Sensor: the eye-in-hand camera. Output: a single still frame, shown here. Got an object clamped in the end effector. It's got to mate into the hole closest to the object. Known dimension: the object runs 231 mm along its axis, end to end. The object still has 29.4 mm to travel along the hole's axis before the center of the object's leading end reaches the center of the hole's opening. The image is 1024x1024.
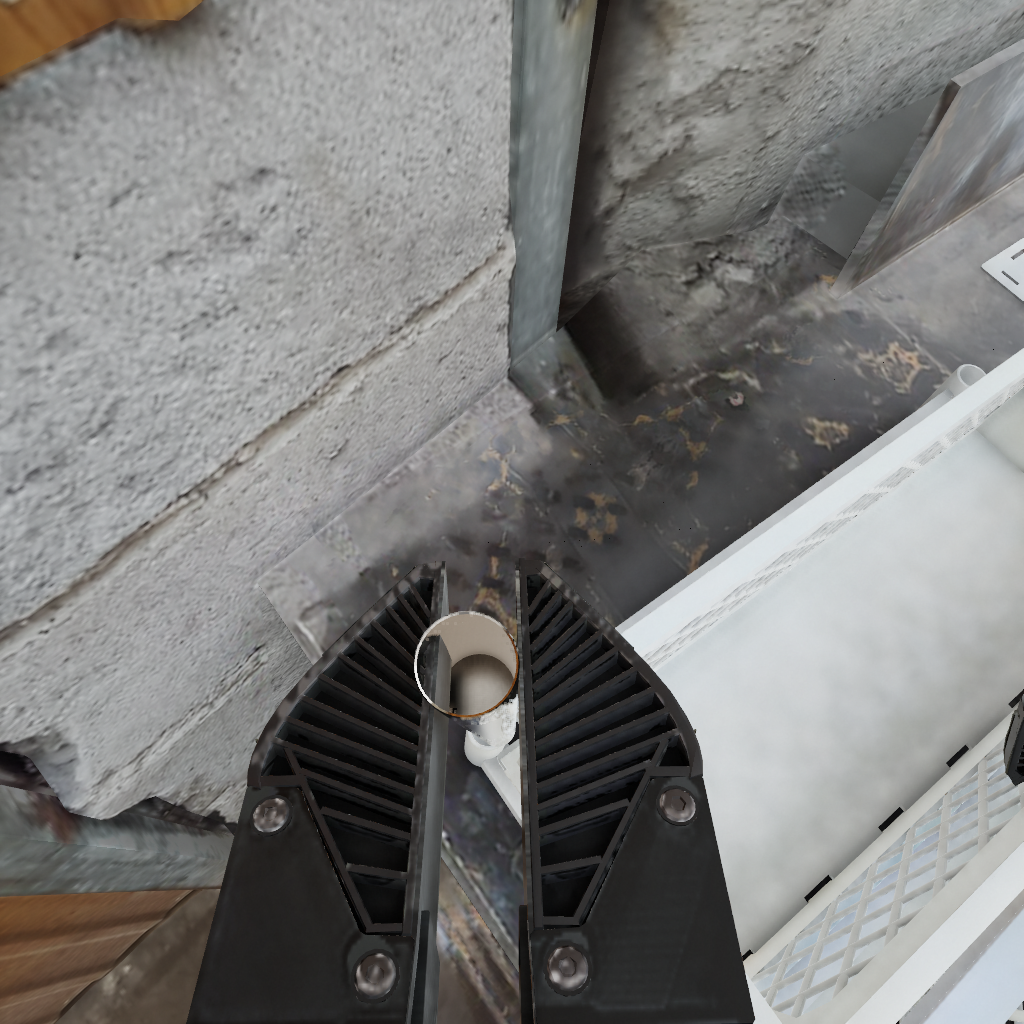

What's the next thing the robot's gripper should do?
Tilt the object's rear end 4 deg right and 8 deg toward the top of the picture, pivoting on its bottom. Shift the object 2.7 mm left and 5.3 mm toward the top of the picture. Then guide it straight in.
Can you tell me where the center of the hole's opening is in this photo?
(488,728)
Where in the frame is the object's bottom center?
(497,727)
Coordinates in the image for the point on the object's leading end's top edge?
(497,709)
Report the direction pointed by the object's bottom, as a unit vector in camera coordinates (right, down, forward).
[0.00, 0.31, 0.95]
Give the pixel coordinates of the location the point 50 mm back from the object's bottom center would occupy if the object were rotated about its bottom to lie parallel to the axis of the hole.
(505,702)
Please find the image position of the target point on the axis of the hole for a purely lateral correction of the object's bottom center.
(491,715)
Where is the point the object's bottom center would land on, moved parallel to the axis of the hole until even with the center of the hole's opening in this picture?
(493,739)
